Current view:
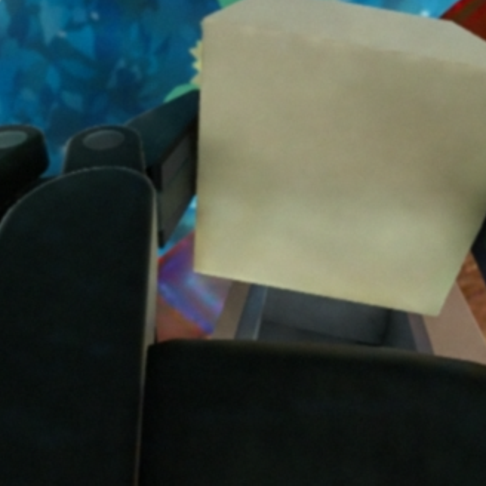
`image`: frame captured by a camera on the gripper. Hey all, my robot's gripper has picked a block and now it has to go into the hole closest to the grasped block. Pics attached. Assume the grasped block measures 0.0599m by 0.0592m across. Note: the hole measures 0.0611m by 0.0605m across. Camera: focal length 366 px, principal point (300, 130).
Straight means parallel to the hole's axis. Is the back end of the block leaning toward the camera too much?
Yes

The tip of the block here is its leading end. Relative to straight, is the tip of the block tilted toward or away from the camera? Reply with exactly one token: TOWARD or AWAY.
AWAY

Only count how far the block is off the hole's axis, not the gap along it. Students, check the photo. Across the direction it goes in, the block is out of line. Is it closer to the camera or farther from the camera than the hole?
Closer

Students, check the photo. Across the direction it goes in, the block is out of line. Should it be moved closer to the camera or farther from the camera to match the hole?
Farther

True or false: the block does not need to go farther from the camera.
False

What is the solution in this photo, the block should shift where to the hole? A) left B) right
B

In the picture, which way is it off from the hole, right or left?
left
